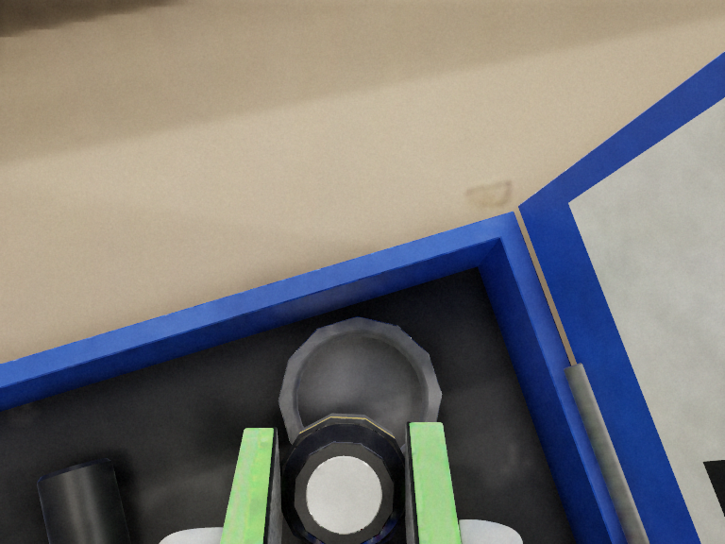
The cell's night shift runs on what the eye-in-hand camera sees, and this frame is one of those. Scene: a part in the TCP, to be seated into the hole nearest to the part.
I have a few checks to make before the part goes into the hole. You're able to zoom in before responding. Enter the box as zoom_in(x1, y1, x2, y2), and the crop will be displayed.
zoom_in(190, 184, 550, 544)
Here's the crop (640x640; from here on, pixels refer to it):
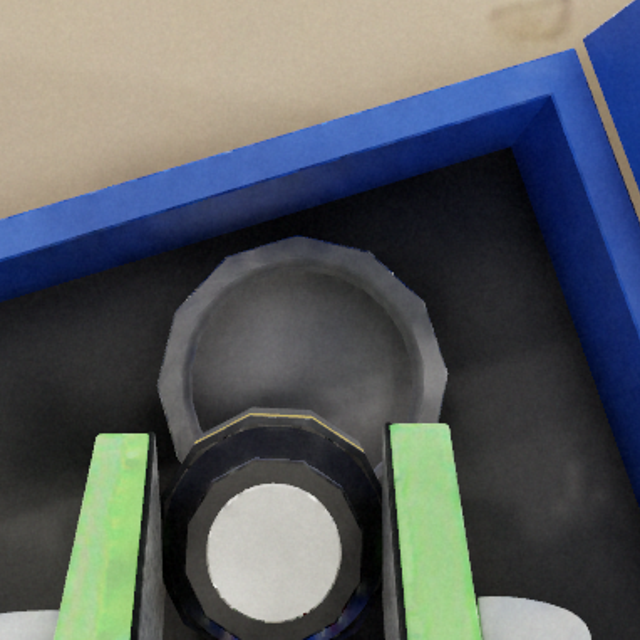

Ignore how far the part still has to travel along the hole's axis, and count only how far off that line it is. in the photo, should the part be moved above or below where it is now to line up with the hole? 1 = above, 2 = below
1

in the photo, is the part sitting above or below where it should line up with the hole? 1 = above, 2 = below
2

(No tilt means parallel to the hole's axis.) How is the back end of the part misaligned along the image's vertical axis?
Tilted down
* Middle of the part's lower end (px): (276, 517)
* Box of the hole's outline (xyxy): [186, 263, 418, 499]
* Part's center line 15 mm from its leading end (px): (274, 537)
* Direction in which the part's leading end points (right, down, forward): [-0.01, 0.12, 0.99]
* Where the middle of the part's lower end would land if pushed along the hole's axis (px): (276, 516)
